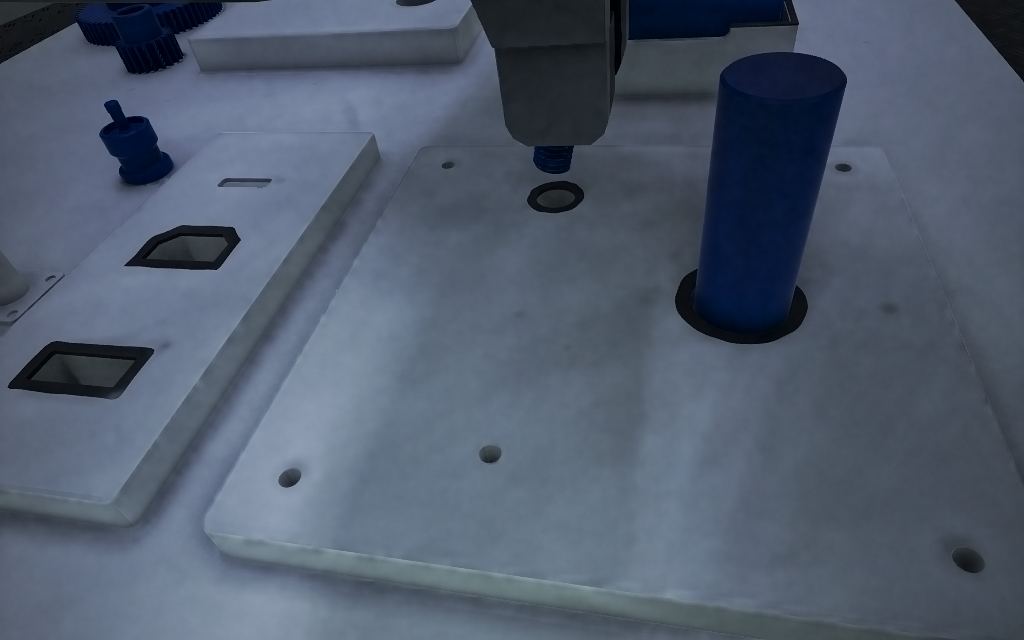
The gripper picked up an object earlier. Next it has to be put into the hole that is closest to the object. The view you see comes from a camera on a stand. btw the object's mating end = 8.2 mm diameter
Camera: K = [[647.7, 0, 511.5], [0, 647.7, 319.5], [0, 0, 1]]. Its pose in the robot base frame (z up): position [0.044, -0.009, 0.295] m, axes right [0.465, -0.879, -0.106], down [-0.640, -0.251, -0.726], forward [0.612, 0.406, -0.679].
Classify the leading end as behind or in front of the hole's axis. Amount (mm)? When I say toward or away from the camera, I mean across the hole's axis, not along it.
0.3 mm behind

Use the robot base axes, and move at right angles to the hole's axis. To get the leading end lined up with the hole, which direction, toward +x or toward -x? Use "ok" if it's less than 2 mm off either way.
ok

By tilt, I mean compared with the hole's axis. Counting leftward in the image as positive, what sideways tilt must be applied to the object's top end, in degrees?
11°

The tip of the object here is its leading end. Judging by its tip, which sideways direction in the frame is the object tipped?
Left

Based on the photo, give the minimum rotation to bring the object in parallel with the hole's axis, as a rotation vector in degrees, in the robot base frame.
[-11, -4, 0]

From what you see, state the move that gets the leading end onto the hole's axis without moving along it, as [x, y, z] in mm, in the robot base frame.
[0.0, -0.5, 0.0]

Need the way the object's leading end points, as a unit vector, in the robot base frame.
[-0.07, 0.19, -0.98]

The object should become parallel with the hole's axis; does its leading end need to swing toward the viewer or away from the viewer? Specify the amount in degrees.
2 degrees toward

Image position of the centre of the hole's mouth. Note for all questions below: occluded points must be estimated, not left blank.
x=555, y=196

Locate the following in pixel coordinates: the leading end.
x=551, y=164

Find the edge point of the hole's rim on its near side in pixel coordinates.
x=556, y=207

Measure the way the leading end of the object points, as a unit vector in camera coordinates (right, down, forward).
[-0.09, 0.71, 0.70]

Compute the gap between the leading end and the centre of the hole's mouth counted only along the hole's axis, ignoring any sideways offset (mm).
8.1

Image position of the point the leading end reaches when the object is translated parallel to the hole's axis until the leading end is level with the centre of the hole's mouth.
x=553, y=196
